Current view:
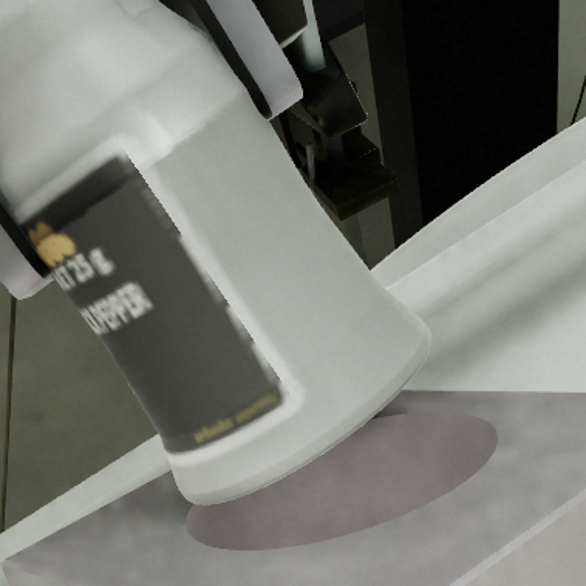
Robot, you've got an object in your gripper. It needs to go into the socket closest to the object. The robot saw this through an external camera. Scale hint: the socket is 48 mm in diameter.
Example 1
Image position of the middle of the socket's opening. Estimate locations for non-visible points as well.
(337, 475)
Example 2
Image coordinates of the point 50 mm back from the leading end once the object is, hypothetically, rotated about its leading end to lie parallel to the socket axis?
(201, 80)
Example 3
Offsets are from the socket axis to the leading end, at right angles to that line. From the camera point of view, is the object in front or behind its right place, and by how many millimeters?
Behind, 4 mm
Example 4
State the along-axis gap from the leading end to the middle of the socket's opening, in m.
0.009 m
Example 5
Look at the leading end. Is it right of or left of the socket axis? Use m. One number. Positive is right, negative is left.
-0.002
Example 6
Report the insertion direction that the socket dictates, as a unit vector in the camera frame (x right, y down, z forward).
[0.31, 0.90, 0.31]
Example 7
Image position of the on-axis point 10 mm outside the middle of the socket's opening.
(318, 413)
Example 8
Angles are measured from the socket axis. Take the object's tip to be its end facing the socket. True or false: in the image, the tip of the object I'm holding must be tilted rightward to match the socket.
False
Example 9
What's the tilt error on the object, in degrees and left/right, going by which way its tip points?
16° right
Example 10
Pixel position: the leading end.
(306, 416)
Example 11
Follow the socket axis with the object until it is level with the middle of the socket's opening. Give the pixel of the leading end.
(323, 471)
